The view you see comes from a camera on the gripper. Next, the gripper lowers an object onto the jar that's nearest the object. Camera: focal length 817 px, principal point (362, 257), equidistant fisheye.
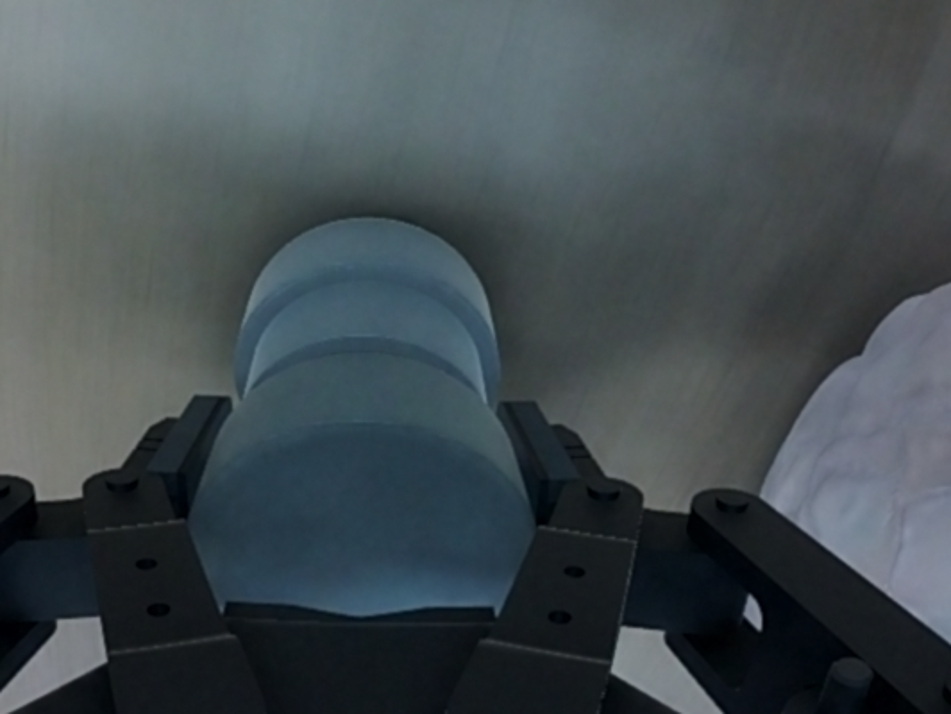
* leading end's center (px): (362, 494)
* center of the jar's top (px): (363, 442)
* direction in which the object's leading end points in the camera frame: [0.01, -0.29, 0.96]
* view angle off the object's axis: 33 deg
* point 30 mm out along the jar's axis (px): (358, 572)
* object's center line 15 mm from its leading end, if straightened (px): (360, 558)
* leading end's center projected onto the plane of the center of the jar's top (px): (363, 468)

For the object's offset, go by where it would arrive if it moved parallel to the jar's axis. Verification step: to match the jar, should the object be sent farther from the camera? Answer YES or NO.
NO

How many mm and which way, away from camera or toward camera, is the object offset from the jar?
6.0 mm away from the camera.

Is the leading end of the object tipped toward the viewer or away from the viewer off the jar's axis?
away

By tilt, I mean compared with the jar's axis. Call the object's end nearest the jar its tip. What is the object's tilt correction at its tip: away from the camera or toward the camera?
The tip needs 10° toward the camera.

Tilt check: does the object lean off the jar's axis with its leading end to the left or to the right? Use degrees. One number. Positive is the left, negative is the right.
1
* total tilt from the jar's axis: 10 deg
